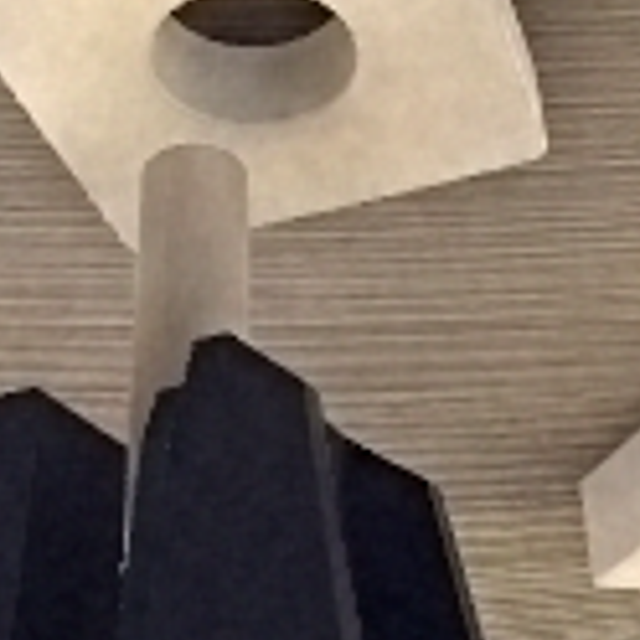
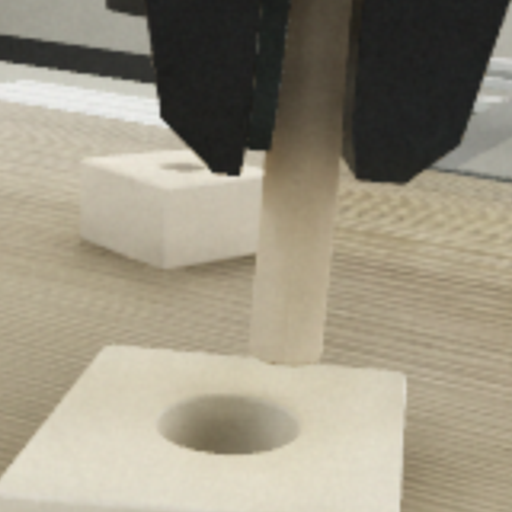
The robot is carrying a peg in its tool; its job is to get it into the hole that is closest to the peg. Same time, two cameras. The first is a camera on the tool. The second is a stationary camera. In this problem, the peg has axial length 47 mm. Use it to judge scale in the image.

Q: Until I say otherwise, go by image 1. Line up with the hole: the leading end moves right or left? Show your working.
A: Leading end at (195, 170), hole at (252, 62)
Gap along the axis ≈ 8.2 mm
Pushed straight in, it lands at (197, 97)
Its miss has a component of 54.1 px left
Scale that way ≈ 11.56 px/mm
Offset = 54.1 / 11.56 = 4.7 mm
=> right
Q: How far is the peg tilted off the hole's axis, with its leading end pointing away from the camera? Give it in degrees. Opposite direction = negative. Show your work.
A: If it were straight, the peg would be seen about 51° from end-on
It's seen about 55° from end-on
Its rear end leans 55 - 51 = 4° away from the camera, so its leading end points towards the camera
=> -4
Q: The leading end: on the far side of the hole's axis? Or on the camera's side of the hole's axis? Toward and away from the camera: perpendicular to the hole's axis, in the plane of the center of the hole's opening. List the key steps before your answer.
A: Image 1: leading end at (195, 170), hole at (252, 62)
Image 2: leading end at (284, 356), hole at (228, 421)
Let g be the gap along the axis, d the offset away from image 1's camera, and s the offset to the right in image 1
s ≈ -4.7 mm
In image 1 it looks 9.1 mm out along the axis: 0.73 g + 0.68 d + 0.02 s = 9.1
In image 2 it looks 6.4 mm across the axis (right is positive): 0.5 d - 0.86 s = 6.4
Solving: g = 8.2 mm, d = 4.7 mm
=> far side
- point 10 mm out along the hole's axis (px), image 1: (252, 153)
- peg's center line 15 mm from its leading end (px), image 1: (191, 326)
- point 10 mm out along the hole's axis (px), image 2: (232, 345)
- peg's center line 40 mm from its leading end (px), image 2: (314, 23)
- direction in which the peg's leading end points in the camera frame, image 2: [-0.11, 0.96, 0.26]
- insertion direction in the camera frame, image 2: [-0.09, 0.94, 0.32]
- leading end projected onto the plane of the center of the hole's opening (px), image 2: (280, 417)
